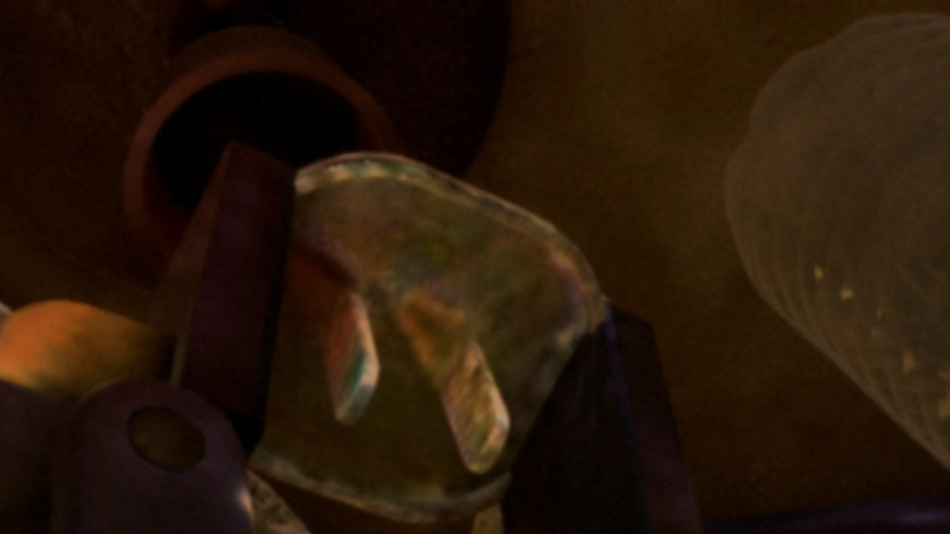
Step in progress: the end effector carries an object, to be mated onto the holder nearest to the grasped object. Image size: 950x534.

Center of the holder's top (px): (269, 193)
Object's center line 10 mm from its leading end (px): (413, 383)
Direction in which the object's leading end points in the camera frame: [-0.17, -0.39, 0.91]
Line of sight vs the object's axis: 25°
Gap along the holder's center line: 16.1 mm
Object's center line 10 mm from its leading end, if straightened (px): (417, 384)
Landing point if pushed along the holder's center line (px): (376, 280)
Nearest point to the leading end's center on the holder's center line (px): (281, 246)
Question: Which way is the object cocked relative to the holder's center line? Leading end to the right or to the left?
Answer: Right
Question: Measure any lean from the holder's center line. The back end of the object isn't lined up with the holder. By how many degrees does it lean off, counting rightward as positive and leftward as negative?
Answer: -2°
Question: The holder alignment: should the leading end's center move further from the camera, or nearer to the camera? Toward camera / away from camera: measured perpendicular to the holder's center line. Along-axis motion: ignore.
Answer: Nearer
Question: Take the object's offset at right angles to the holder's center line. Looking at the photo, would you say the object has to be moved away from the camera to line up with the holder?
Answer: No
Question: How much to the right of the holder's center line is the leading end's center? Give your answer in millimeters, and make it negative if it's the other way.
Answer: +8.1
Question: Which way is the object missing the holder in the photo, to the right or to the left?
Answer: It's missing it to the right.
